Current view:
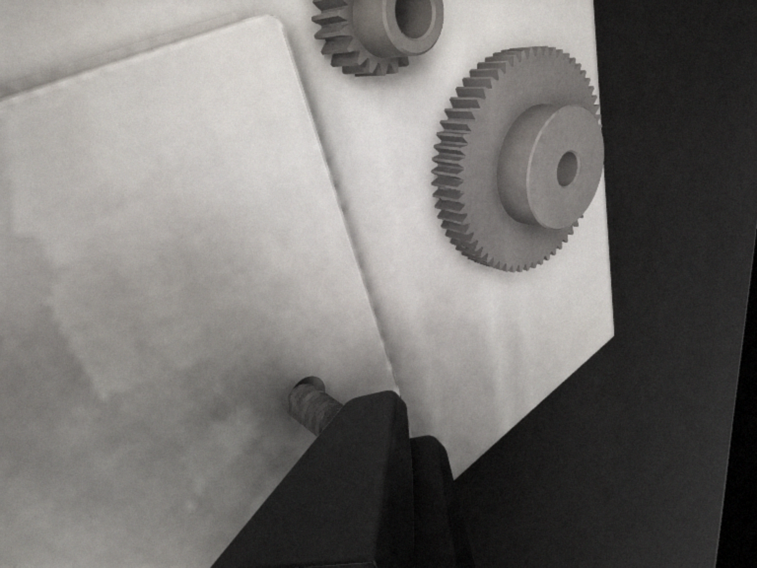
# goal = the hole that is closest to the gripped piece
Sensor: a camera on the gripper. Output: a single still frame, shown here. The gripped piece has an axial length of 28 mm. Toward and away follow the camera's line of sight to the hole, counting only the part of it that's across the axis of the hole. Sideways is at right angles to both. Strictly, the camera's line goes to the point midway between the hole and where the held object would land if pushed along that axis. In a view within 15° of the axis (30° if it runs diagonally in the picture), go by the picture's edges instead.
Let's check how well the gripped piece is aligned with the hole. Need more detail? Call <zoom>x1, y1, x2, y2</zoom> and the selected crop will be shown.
<zoom>230, 340, 360, 470</zoom>
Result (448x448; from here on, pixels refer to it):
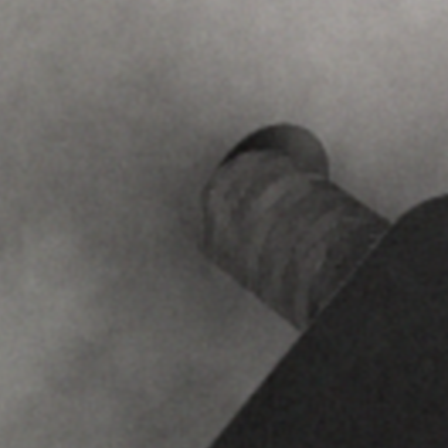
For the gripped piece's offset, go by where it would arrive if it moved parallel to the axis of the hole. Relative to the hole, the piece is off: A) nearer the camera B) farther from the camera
A
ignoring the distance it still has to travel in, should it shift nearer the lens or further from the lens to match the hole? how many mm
further from the lens, 3 mm
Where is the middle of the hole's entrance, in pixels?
(270, 190)
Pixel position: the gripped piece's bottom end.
(249, 205)
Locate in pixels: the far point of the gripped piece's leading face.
(286, 236)
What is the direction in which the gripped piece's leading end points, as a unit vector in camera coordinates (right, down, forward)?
[-0.63, -0.23, 0.74]
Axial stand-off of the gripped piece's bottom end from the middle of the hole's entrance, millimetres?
3 mm
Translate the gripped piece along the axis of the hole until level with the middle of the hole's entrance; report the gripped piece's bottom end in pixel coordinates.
(223, 184)
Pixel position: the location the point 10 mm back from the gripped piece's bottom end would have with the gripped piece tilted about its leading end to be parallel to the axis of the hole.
(332, 276)
